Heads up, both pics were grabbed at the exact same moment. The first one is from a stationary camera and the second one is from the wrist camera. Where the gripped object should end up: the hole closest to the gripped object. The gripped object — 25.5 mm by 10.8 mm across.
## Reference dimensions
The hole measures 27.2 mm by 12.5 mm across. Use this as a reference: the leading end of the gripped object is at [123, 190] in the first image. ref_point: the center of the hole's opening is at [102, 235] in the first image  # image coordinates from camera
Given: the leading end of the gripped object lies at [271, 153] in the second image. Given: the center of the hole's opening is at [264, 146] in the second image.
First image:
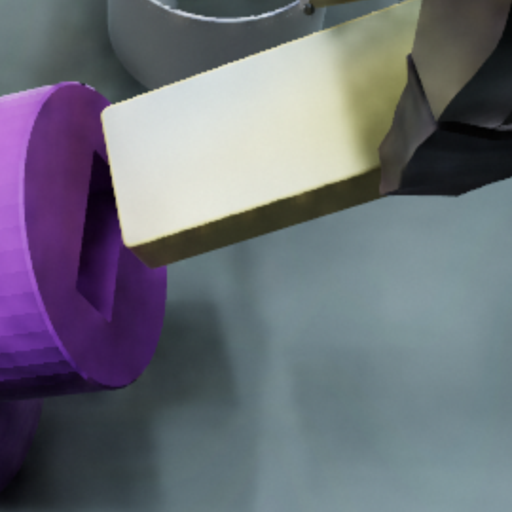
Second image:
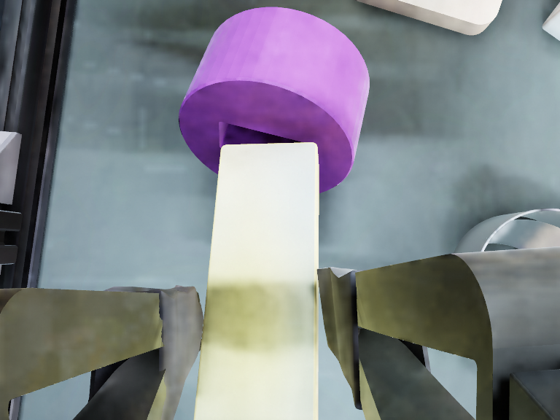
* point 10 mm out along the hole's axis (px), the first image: [156, 226]
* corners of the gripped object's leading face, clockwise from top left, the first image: [98, 108], [122, 136], [147, 272], [123, 249]
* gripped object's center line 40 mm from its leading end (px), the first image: [362, 110]
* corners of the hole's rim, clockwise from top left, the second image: [218, 121], [312, 144], [307, 169], [219, 147]
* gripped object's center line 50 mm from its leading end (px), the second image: [261, 339]
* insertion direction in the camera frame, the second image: [0.24, -0.83, 0.50]
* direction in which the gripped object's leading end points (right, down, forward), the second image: [0.04, -0.90, 0.44]
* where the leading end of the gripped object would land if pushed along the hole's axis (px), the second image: [277, 134]
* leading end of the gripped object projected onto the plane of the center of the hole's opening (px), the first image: [85, 197]
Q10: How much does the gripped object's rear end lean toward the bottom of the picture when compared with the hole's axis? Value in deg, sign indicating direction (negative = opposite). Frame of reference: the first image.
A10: -8
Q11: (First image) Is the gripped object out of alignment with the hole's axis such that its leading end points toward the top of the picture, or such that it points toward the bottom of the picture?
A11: down
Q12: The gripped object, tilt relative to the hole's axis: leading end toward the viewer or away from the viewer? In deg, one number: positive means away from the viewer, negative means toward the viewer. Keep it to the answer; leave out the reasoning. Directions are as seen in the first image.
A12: -10
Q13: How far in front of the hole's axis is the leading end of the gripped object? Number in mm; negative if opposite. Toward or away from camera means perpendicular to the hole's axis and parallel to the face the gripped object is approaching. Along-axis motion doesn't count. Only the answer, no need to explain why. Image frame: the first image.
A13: 3.8
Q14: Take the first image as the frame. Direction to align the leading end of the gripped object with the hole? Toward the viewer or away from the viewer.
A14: away
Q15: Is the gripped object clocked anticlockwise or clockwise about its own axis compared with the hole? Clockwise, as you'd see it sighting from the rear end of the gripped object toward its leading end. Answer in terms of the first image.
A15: anticlockwise
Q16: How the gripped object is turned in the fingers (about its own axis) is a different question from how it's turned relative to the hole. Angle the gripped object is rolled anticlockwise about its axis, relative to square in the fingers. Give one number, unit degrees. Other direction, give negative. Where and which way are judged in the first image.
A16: 5
